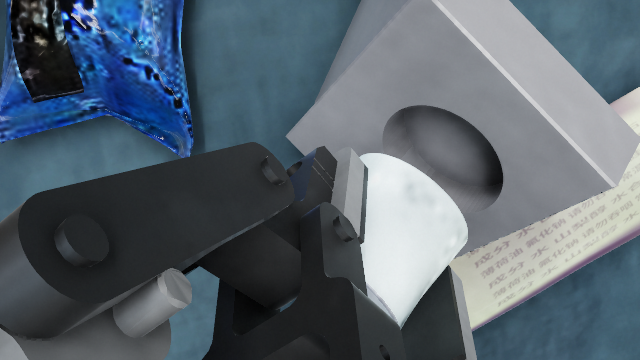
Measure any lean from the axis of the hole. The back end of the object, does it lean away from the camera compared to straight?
Yes
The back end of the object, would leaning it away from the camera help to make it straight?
No
